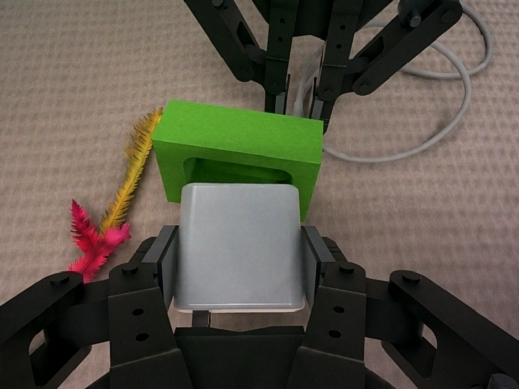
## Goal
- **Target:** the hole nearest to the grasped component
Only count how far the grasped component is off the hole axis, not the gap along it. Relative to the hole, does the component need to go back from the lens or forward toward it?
Back from the lens, 5.1 mm.

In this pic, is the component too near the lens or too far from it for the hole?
Too near
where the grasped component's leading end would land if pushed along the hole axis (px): [244, 178]
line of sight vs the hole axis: 51.2 degrees
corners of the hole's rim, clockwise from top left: [181, 155], [295, 171], [287, 208], [188, 193]
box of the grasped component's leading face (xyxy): [180, 181, 300, 203]
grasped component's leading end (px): [240, 193]

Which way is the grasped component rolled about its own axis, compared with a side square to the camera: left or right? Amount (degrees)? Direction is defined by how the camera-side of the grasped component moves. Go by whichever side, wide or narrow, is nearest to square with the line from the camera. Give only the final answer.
0.3 degrees right
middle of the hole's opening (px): [237, 183]

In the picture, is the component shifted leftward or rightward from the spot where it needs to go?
It's shifted rightward.

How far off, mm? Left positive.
-2.5 mm
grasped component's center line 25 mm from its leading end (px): [240, 246]
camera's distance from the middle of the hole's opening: 16.9 cm

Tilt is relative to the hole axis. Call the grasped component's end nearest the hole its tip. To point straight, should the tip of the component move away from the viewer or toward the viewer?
away

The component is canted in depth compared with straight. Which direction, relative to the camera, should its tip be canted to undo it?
Away from the camera
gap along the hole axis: 9.5 mm

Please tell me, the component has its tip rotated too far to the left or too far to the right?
Too far to the left.

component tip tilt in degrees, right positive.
-11.8
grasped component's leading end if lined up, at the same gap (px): [234, 198]
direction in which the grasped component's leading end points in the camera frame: [-0.01, -0.93, 0.36]
